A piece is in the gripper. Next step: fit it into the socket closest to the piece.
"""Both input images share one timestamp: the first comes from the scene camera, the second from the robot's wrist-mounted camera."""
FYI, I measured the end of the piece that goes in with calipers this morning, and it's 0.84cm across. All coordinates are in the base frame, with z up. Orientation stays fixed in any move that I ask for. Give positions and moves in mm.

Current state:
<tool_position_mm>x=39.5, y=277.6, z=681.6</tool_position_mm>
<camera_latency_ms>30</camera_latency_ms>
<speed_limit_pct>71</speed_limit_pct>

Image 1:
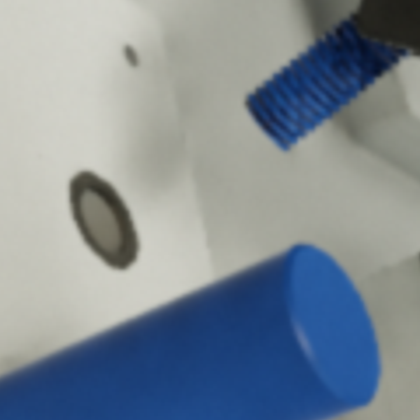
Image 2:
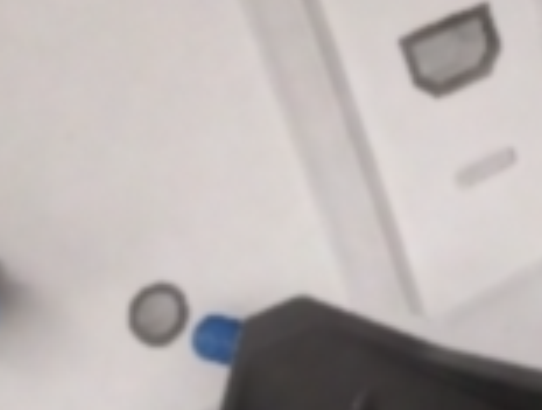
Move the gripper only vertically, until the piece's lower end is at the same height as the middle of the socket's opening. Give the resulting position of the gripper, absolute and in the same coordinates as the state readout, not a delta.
x=39.5, y=277.6, z=657.9

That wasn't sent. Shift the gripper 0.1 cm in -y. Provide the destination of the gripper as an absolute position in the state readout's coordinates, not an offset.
x=39.5, y=276.6, z=681.6
